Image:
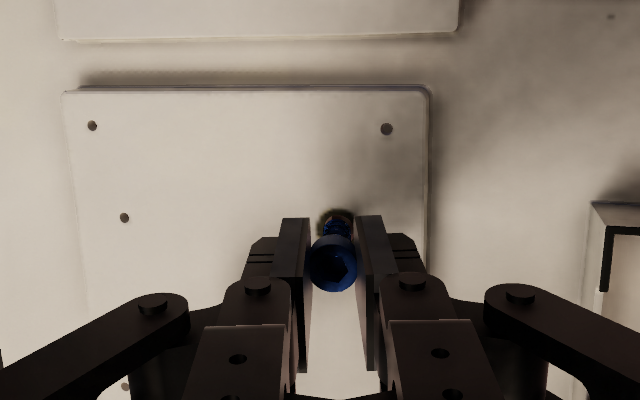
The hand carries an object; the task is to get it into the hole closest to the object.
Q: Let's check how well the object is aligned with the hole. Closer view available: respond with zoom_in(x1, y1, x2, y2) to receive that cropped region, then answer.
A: zoom_in(270, 210, 380, 320)
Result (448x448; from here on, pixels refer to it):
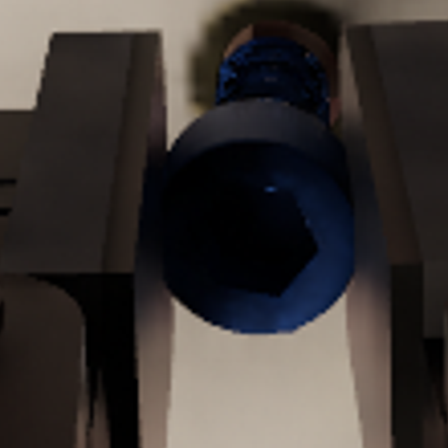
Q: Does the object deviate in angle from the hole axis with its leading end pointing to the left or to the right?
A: left
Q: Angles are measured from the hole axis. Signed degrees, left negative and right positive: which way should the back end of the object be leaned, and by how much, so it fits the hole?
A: -11°
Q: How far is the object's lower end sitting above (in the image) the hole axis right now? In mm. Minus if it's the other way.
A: 0.1
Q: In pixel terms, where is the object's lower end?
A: (272, 87)
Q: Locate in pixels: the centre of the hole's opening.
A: (280, 84)
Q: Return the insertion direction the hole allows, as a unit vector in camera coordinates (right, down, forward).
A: [0.25, -0.27, 0.93]
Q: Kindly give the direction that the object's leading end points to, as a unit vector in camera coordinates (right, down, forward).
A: [0.06, -0.27, 0.96]
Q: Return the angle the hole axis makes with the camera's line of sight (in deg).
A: 22
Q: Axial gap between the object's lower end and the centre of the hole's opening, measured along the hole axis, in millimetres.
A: 1.0 mm
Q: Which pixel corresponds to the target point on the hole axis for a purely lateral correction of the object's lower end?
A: (277, 89)
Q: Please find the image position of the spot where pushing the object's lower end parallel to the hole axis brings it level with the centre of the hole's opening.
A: (276, 83)
